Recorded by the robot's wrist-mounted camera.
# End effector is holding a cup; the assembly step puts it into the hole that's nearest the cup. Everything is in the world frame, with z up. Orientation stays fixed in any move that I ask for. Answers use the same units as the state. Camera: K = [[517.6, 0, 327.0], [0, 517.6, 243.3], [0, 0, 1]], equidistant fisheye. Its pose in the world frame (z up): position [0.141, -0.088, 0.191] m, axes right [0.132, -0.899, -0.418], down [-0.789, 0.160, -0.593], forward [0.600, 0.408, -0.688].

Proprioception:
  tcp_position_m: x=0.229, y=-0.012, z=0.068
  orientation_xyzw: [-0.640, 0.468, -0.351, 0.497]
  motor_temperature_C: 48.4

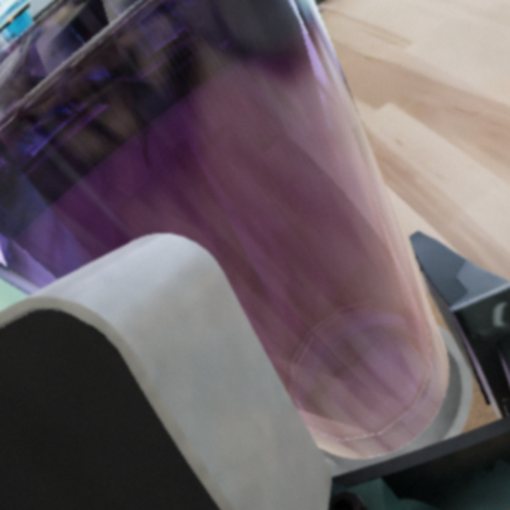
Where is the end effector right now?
x=0.229, y=-0.012, z=0.068
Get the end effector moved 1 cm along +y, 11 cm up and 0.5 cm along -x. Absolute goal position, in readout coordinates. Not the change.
x=0.224, y=-0.002, z=0.178
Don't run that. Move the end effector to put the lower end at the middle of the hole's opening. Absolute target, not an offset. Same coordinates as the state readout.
x=0.226, y=-0.014, z=0.061
